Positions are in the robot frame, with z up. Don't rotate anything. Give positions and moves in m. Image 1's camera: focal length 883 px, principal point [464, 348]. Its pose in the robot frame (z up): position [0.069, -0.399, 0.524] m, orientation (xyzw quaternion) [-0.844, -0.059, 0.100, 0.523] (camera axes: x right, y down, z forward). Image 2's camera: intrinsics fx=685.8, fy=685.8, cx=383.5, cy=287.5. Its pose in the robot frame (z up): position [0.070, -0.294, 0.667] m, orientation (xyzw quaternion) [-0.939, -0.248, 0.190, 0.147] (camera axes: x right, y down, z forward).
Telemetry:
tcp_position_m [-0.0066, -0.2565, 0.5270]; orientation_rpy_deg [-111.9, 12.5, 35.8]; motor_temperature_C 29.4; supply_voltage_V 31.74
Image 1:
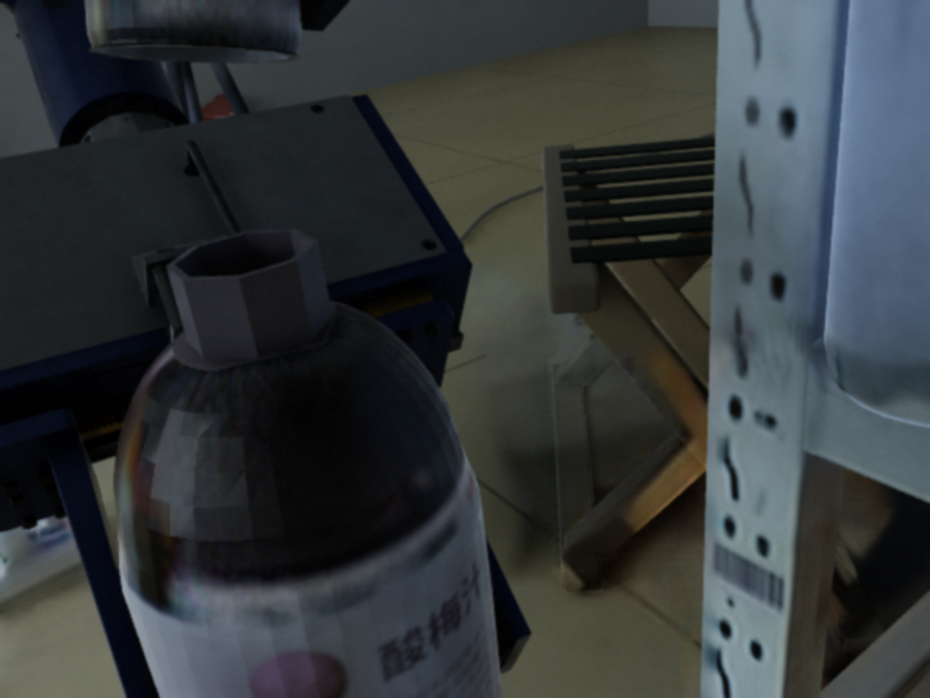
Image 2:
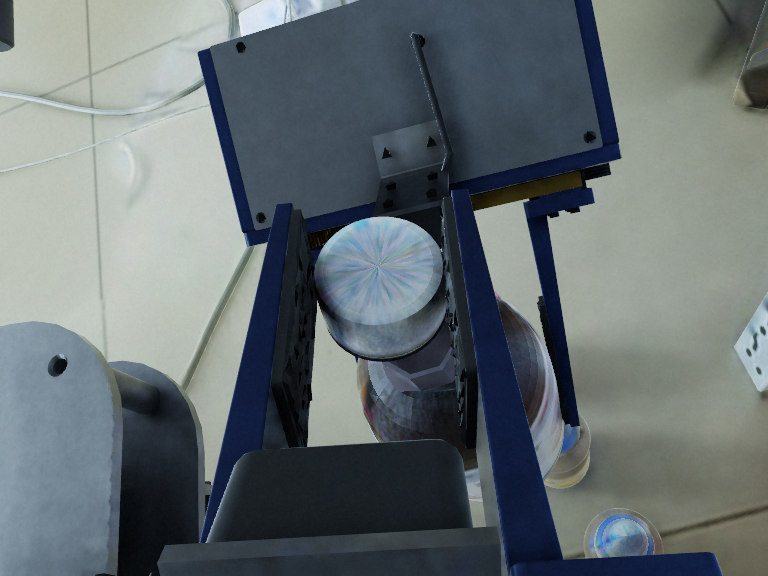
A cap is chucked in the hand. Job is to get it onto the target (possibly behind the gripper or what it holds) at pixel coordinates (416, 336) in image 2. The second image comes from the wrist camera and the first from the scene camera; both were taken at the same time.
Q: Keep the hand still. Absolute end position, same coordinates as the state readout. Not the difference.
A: [-0.0066, -0.2565, 0.5270]

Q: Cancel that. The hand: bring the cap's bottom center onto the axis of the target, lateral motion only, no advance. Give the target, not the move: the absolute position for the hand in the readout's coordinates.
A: [-0.0080, -0.2542, 0.5270]
